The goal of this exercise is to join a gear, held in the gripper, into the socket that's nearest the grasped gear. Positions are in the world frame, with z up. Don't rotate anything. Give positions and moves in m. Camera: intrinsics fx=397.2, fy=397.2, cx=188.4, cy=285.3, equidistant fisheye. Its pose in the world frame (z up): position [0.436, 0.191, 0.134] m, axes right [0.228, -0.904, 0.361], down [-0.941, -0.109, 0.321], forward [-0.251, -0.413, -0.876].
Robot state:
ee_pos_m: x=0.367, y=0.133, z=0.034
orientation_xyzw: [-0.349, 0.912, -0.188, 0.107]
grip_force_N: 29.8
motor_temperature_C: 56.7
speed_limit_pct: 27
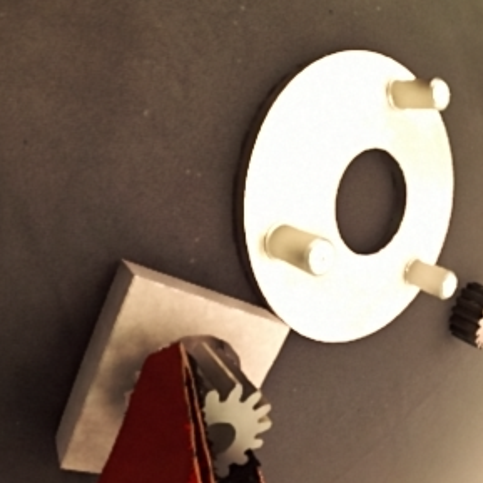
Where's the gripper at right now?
x=0.367, y=0.133, z=0.034
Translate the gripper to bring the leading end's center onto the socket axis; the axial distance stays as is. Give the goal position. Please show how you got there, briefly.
Now at x=0.367, y=0.133, z=0.034
Move by x=-0.002, y=-0.007, z=0.000
x: 0.367 - 0.002 = 0.365
y: 0.133 - 0.007 = 0.126
z: 0.034 + 0.000 = 0.034
=> x=0.365, y=0.126, z=0.034
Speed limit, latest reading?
27%
